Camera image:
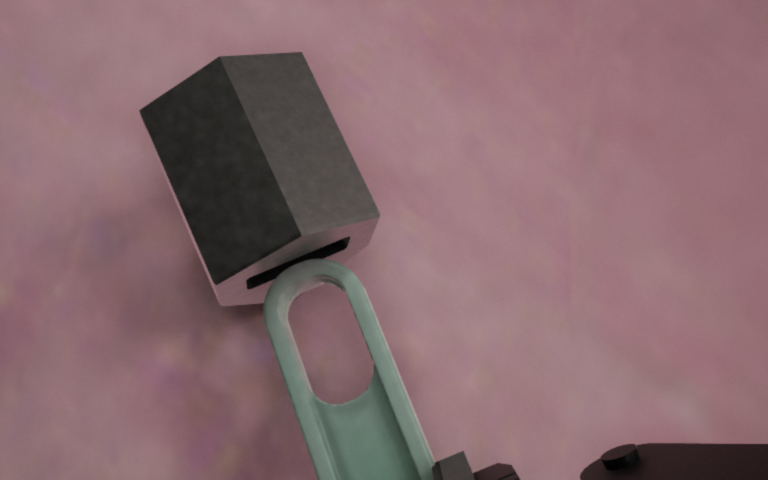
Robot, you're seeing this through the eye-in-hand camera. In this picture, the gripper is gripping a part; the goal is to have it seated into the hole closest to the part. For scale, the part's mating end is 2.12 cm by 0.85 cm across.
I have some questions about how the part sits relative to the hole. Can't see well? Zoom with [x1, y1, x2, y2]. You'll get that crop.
[160, 120, 520, 480]
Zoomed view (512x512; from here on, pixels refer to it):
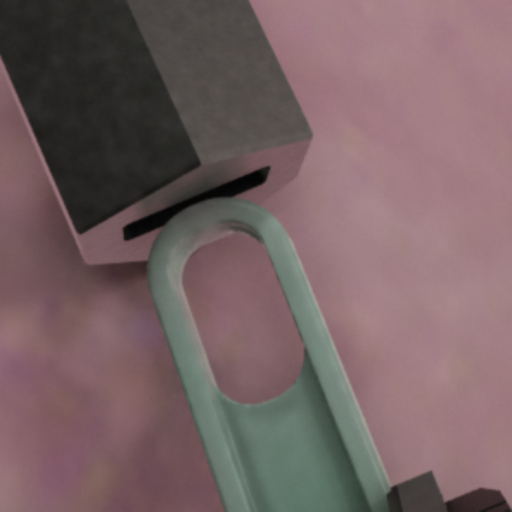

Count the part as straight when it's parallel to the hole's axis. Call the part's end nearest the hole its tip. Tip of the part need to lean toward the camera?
Yes

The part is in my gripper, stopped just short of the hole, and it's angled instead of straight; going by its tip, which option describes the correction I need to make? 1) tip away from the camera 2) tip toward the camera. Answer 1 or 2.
2

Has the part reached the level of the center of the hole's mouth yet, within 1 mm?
Yes

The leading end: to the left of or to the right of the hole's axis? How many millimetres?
0.1 mm right

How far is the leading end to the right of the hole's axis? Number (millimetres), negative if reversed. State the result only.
0.1

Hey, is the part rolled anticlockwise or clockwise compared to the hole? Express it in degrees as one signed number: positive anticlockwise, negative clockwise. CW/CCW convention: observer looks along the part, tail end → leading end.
13
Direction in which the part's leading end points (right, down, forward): [-0.36, -0.89, 0.28]
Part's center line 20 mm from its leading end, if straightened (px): [258, 335]
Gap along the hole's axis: 0.8 mm
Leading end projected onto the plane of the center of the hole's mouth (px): [198, 204]
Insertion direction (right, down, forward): [-0.42, -0.88, 0.20]
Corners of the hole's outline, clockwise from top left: [122, 226], [271, 164], [265, 182], [124, 242]
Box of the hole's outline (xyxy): [122, 164, 271, 242]
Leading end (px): [200, 209]
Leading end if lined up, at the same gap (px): [199, 208]
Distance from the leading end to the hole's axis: 0.8 mm
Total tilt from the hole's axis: 6°
